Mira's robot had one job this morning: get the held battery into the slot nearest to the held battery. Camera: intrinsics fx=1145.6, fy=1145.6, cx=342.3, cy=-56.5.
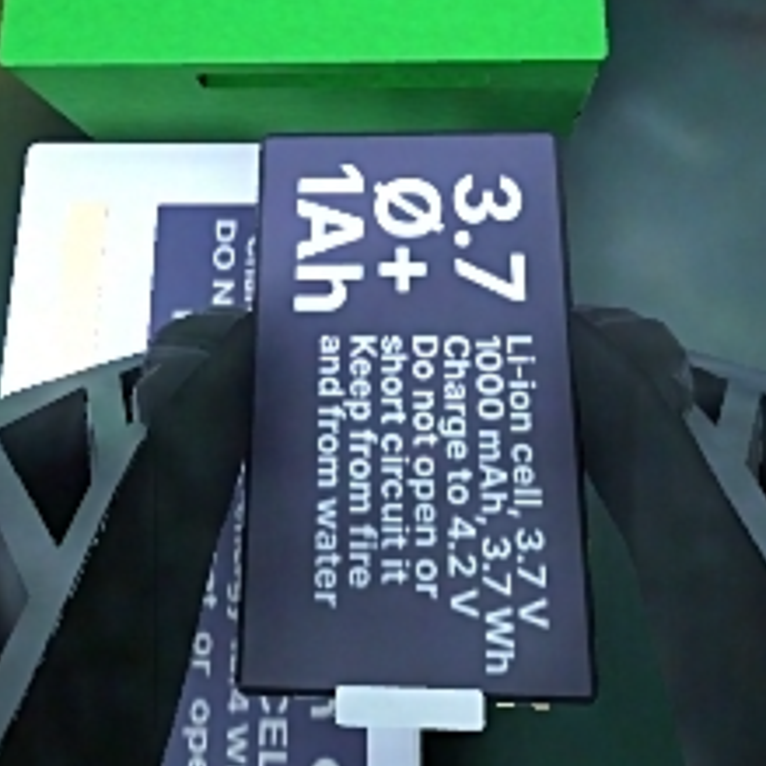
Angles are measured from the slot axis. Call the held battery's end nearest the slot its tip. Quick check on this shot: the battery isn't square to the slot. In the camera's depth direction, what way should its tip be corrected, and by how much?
Toward the camera, 3°

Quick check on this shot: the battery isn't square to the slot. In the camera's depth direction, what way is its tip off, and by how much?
Away from the camera, 3°

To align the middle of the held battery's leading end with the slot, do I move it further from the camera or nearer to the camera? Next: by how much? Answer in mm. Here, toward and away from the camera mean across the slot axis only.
4.7 mm further

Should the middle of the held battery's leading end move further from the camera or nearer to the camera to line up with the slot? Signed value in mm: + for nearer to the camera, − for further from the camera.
-4.7

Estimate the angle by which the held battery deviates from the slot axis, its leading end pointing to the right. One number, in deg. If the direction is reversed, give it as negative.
0

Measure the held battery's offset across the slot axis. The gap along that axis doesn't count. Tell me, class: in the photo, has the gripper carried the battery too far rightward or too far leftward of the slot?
It has carried it too far rightward.

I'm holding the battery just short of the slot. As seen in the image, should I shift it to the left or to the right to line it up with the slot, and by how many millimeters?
To the left, 7.6 mm
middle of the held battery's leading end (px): [408, 135]
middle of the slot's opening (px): [341, 80]
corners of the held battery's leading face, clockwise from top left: [258, 130], [560, 125], [557, 139], [266, 143]
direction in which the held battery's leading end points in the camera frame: [0.01, -0.90, 0.44]
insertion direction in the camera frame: [0.01, -0.92, 0.38]
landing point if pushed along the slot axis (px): [408, 69]
